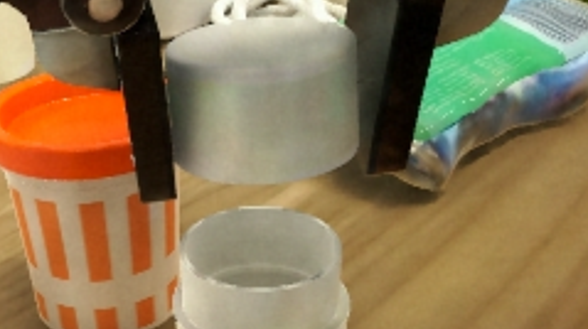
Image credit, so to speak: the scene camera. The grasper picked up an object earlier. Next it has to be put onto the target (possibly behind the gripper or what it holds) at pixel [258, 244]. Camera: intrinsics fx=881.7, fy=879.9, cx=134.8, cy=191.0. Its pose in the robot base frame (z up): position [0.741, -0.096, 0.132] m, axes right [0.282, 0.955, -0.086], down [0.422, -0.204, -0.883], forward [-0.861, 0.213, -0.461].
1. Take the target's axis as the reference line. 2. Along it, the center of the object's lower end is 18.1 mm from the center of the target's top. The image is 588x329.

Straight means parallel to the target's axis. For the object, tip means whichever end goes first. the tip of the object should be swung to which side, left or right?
left
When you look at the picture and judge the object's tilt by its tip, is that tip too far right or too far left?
The tip is too far right.
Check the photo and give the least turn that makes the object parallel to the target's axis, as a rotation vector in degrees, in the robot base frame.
[0, 4, 0]
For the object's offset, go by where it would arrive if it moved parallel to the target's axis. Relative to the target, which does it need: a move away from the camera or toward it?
toward
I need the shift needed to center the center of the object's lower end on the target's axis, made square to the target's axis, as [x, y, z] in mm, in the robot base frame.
[2.5, -2.5, 0.0]
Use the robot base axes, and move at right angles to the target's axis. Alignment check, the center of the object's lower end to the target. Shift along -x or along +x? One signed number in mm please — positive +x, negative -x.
2.5
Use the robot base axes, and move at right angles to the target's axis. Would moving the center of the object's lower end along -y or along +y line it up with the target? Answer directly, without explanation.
-y
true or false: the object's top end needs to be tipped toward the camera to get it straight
true
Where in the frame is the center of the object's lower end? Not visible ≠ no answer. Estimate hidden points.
(263, 147)
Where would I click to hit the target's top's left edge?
(177, 245)
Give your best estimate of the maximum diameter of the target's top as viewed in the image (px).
162 px
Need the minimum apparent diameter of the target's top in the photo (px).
84 px
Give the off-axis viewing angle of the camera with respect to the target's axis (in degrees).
59°
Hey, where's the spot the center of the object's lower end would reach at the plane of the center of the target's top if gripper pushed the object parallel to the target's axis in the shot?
(265, 235)
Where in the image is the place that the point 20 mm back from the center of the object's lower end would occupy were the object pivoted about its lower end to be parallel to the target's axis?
(261, 39)
